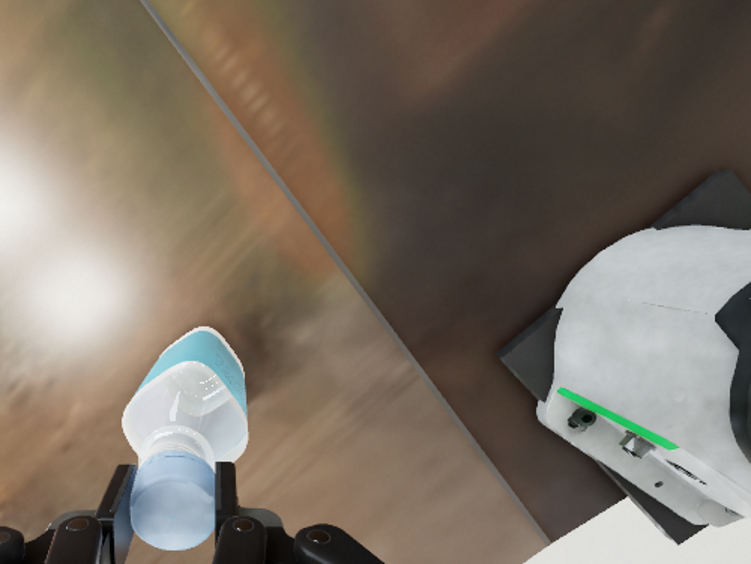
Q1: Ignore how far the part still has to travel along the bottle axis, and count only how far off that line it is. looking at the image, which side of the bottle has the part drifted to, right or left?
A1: right
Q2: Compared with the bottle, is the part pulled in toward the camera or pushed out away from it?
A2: Pulled in
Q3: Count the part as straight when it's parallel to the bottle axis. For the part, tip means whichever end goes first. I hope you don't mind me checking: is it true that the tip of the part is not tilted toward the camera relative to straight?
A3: No
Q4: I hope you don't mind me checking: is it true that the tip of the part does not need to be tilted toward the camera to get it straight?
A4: Yes
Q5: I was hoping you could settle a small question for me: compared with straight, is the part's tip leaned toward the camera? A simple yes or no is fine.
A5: Yes
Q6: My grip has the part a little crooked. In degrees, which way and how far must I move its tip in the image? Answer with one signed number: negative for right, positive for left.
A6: -4.5°
